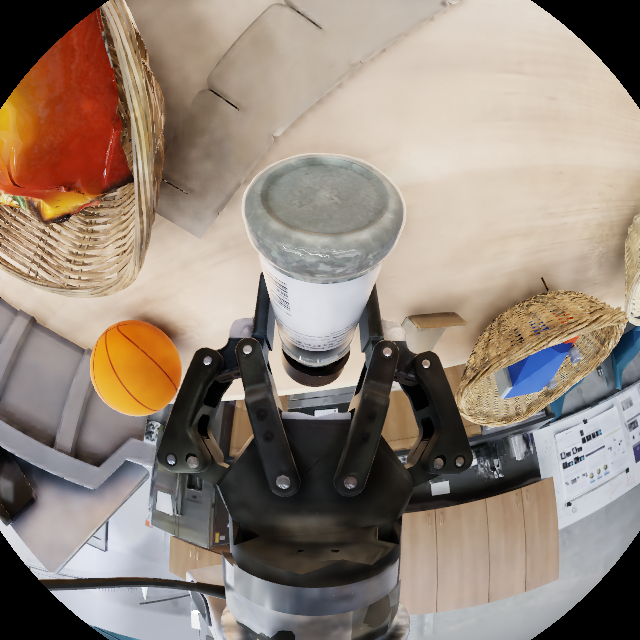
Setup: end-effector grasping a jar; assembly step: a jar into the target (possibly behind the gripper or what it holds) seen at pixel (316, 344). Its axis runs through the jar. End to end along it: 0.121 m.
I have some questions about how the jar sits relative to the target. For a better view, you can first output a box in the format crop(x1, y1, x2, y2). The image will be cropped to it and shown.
crop(190, 80, 520, 410)
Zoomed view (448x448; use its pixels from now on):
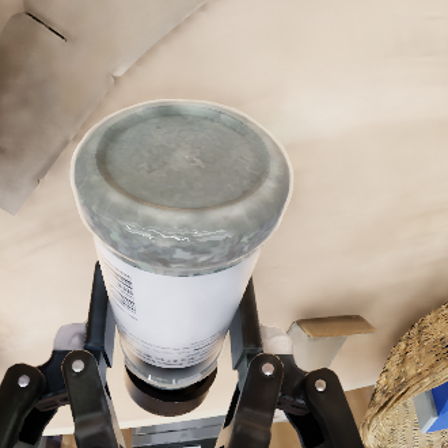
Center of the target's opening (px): x=171, y=359
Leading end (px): x=170, y=350
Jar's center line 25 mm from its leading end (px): x=171, y=330
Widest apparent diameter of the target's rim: 81 px
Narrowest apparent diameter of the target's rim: 66 px
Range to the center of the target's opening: 18.8 cm
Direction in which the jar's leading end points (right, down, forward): [-0.04, 0.41, 0.91]
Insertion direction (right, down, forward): [-0.15, 0.61, 0.78]
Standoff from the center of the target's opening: 9.0 mm
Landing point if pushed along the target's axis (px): x=168, y=359
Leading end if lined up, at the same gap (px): x=174, y=350
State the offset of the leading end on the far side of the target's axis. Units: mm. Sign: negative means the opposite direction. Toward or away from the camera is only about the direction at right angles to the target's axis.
-0.5
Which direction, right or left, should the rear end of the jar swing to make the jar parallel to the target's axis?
Right
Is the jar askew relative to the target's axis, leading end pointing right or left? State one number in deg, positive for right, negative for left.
3
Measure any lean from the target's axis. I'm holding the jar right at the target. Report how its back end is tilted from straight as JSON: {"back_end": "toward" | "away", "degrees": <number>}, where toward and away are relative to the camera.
{"back_end": "toward", "degrees": 15}
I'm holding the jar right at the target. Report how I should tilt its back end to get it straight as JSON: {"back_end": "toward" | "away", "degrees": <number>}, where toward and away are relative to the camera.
{"back_end": "away", "degrees": 15}
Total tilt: 15 degrees
